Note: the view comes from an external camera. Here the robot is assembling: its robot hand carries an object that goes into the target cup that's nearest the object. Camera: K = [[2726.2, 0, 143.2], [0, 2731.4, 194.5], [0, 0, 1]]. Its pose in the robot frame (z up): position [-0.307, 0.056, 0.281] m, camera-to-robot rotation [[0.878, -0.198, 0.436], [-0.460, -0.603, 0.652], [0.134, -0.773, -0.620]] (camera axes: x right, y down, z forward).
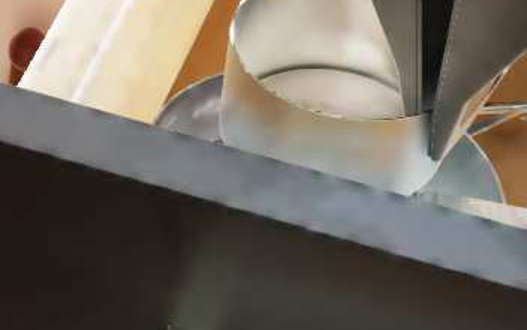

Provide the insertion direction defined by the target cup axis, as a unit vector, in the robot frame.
[0.00, 0.00, -1.00]
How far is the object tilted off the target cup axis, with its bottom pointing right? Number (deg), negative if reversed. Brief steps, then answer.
Bottom at x=329, y=137
30 mm back along its center line: x=349, y=39
If it were straight, that would be at x=353, y=34
The difference has a component of 2.7 px left
At about 4.37 px/mm, that's 2.7 / 4.37 = 0.6 mm
Its tail end leans asin(0.6 / 30) = 1° that way, so its bottom points right
=> 1
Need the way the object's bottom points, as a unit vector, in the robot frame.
[0.06, 0.05, -1.00]
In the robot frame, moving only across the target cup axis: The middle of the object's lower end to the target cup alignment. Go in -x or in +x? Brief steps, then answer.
Move right ≈ 1.0 mm, along [0.78, -0.62, 0.00]
Move away from the camera ≈ -7.6 mm, along [0.62, 0.78, 0.00]
x: 1.0 × 0.78 + -7.6 × 0.62 = -3.9 mm
=> -x
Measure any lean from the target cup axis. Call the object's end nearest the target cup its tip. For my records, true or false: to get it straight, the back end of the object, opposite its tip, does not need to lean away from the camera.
False
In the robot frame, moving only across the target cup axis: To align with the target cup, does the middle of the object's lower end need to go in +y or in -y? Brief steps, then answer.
Move right ≈ 1.0 mm, along [0.78, -0.62, 0.00]
Move away from the camera ≈ -7.6 mm, along [0.62, 0.78, 0.00]
y: 1.0 × -0.62 + -7.6 × 0.78 = -6.5 mm
=> -y
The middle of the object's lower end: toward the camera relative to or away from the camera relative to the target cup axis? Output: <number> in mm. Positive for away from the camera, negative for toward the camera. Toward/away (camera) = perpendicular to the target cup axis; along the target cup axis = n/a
7.6
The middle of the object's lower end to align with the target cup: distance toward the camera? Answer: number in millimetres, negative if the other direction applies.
7.6
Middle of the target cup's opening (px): x=325, y=176
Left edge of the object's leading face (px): x=221, y=114
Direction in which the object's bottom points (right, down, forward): [-0.10, 0.73, 0.68]
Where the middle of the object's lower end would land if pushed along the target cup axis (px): x=325, y=156
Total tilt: 5 degrees
